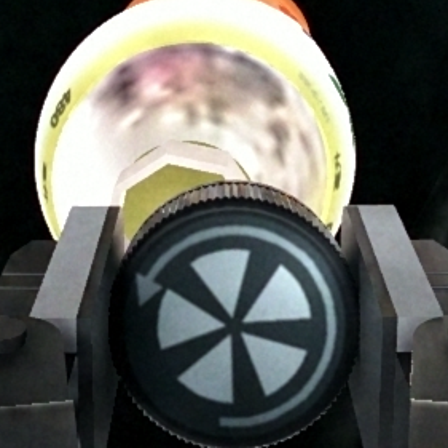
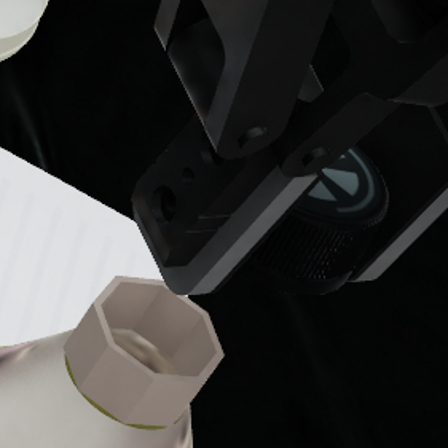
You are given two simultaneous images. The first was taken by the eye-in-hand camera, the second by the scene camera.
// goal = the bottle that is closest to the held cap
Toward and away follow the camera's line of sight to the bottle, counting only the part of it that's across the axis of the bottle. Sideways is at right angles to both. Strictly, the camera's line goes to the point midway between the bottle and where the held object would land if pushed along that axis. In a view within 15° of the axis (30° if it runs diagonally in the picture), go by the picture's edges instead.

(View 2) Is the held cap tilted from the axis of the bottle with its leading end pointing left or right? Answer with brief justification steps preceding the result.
Leading end at [268, 233]
10 mm back along its center line: [292, 190]
If it were straight, that would be at [295, 194]
The difference has a component of 4.2 px left
At about 5.85 px/mm, that's 4.2 / 5.85 = 0.7 mm
Its rear end leans asin(0.7 / 10) = 4° that way, so its leading end points right
=> right

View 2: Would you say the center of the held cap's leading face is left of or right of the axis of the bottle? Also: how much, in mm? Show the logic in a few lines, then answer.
Leading end at [268, 233], bottle at [159, 328]
Gap along the axis ≈ 26.3 mm
Pushed straight on, it lands at [199, 330]
Its miss has a component of 34.4 px right
Scale that way ≈ 5.63 px/mm
Offset = 34.4 / 5.63 = 6.1 mm
=> 6.1 mm right

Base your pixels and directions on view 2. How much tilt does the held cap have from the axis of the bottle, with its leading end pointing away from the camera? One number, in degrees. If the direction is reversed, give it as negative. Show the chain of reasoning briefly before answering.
Leading end at [268, 233]
10 mm back along its center line: [292, 190]
If it were straight, that would be at [295, 194]
The difference has a component of 2.3 px away from the camera
At about 3.39 px/mm, that's 2.3 / 3.39 = 0.7 mm
Its rear end leans asin(0.7 / 10) = 4° that way, so its leading end points toward the camera
=> -4

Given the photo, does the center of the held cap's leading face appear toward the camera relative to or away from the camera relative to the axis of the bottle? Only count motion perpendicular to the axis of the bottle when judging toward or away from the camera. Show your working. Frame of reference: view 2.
View 2: leading end at [268, 233], bottle at [159, 328]
View 1: leading end at [233, 295], bottle at [181, 233]
Let g be the gap along the axis, d the offset away from view 2's camera, and s the offset to the right in view 2
s ≈ 6.1 mm
In view 2 it looks 24.3 mm out along the axis: 0.78 g + 0.62 d = 24.3
In view 1 it looks 6.9 mm out along the axis: 0.27 g - 0.7 d + 0.66 s = 6.9
Solving: g = 26.3 mm, d = 6.1 mm
=> away
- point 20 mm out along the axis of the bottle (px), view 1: [174, 271]
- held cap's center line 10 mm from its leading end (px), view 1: [233, 313]
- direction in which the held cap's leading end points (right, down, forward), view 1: [-0.01, -0.02, 1.00]
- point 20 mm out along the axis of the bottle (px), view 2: [210, 254]
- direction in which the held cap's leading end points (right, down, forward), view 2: [-0.37, 0.71, 0.60]
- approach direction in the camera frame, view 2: [-0.41, 0.64, 0.66]
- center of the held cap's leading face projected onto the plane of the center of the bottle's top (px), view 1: [234, 242]
